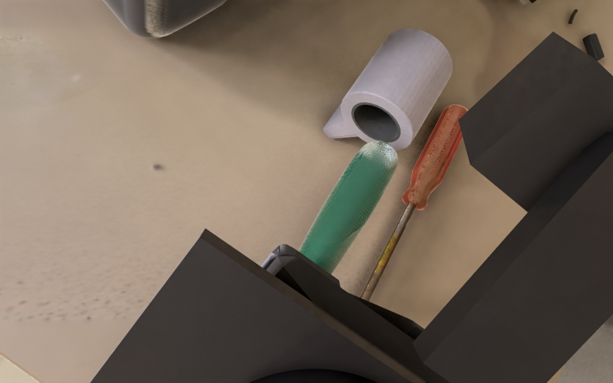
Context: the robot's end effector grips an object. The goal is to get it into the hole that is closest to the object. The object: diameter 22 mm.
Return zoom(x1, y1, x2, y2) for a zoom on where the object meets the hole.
zoom(260, 30, 510, 280)
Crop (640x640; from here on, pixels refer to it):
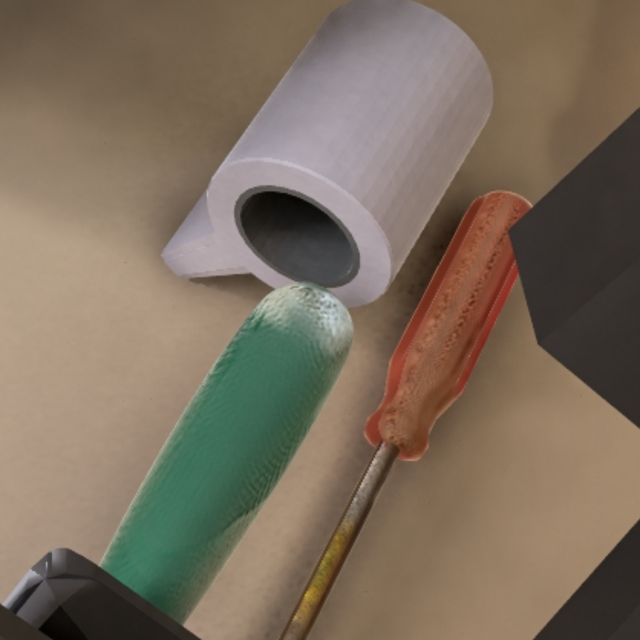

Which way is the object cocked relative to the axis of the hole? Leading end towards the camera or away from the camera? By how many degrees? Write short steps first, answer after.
If it were straight, the object would be seen about 58° from end-on
It's seen about 62° from end-on
Its tail end leans 62 - 58 = 4° away from the camera, so its leading end points towards the camera
Final answer: 4° towards

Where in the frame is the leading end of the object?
(325, 295)

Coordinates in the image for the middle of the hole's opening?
(295, 238)

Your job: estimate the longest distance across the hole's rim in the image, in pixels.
126

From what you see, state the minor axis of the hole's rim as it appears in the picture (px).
72

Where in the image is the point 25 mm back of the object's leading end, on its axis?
(262, 397)

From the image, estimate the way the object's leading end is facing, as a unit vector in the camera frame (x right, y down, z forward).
[0.53, -0.80, 0.30]

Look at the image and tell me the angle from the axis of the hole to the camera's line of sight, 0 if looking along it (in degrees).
56

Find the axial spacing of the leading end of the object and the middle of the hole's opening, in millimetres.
7.7

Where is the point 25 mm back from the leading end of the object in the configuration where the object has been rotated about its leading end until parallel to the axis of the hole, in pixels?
(264, 393)

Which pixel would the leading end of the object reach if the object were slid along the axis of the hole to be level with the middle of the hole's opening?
(342, 267)
